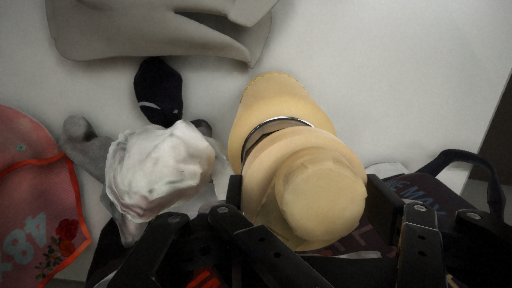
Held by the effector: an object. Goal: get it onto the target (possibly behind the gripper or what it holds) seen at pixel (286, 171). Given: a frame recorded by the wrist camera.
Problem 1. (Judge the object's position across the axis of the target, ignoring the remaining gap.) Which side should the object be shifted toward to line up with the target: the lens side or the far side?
the far side

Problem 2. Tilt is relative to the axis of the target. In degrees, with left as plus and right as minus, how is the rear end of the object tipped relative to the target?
-4.4°

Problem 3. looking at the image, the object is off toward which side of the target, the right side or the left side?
the right side
